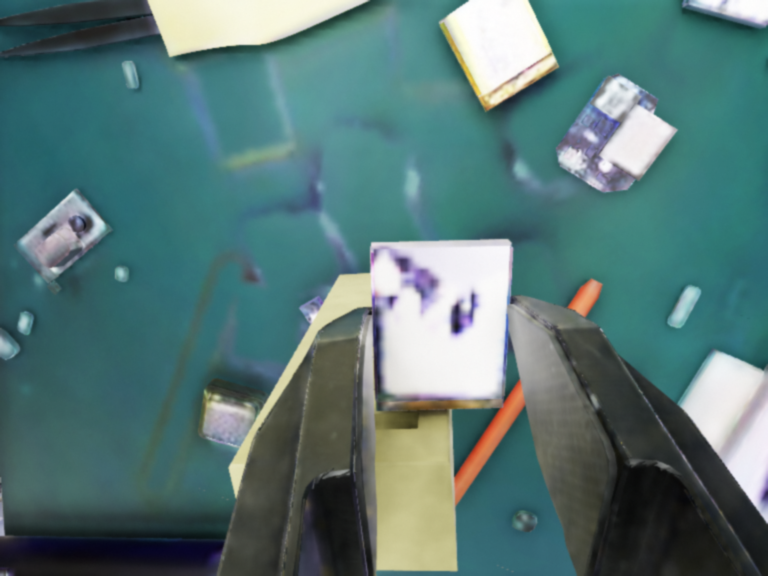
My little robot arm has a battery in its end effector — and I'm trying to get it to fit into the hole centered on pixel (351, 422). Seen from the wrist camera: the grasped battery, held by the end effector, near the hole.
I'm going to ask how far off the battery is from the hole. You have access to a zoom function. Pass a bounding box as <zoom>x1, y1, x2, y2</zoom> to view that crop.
<zoom>210, 106, 680, 576</zoom>
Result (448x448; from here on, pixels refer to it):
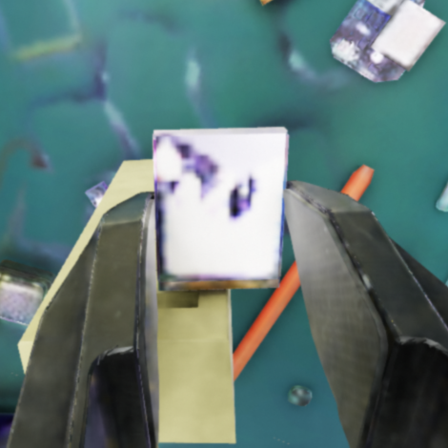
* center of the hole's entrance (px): (135, 301)
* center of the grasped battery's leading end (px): (217, 285)
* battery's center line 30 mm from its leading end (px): (219, 159)
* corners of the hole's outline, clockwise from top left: (77, 295), (199, 292), (198, 307), (70, 310)
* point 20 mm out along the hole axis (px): (124, 221)
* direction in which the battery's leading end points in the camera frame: [0.02, 0.95, 0.32]
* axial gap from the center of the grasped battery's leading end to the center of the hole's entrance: 1.7 mm
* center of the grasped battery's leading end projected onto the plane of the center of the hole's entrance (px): (218, 291)
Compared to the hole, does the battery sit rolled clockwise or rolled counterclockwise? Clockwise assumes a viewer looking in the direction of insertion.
counterclockwise
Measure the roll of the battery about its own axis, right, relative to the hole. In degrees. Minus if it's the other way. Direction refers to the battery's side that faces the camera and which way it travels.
7
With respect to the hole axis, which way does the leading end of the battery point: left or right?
left
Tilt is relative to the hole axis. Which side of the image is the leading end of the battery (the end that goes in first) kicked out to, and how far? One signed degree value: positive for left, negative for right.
4°
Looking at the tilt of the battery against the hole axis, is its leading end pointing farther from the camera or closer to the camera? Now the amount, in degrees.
closer, 1°
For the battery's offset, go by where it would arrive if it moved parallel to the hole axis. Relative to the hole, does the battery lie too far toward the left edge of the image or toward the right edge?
It lies too far toward the right edge.
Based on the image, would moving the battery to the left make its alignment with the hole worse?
No
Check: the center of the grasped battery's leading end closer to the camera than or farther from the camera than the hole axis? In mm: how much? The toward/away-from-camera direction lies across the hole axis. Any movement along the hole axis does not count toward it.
farther, 0.4 mm
